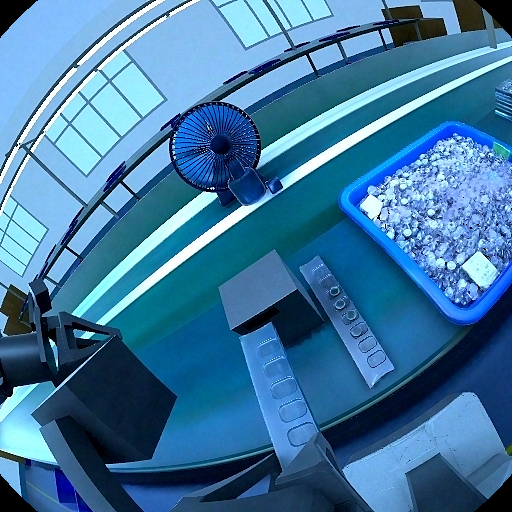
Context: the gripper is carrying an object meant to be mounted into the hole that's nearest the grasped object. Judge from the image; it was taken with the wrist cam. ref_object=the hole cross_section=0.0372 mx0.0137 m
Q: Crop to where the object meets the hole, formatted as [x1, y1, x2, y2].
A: [170, 260, 380, 470]
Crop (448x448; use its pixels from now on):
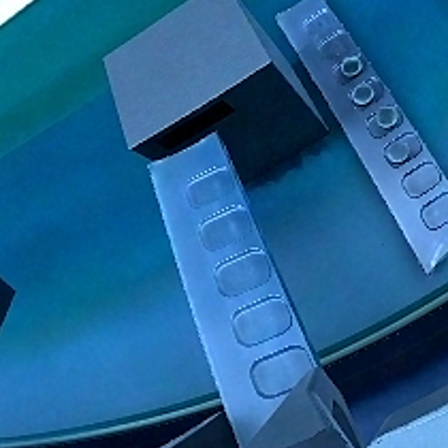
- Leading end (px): (185, 153)
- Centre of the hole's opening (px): (194, 126)
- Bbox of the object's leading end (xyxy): [147, 130, 223, 174]
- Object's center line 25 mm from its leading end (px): (202, 198)
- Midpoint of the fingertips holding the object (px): (277, 405)
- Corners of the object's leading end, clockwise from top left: (147, 163), (215, 130), (223, 141), (157, 174)
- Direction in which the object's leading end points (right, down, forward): [-0.26, -0.53, 0.80]
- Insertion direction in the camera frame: [-0.30, -0.63, 0.72]
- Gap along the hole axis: 11.1 mm
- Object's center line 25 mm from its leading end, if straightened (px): (204, 201)
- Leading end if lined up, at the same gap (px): (202, 146)
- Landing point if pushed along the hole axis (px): (178, 133)
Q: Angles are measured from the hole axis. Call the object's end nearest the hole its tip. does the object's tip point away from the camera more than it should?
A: yes
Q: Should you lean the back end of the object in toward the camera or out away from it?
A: away
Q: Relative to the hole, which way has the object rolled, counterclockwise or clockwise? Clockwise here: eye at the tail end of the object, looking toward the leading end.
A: Clockwise
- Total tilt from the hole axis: 8 deg
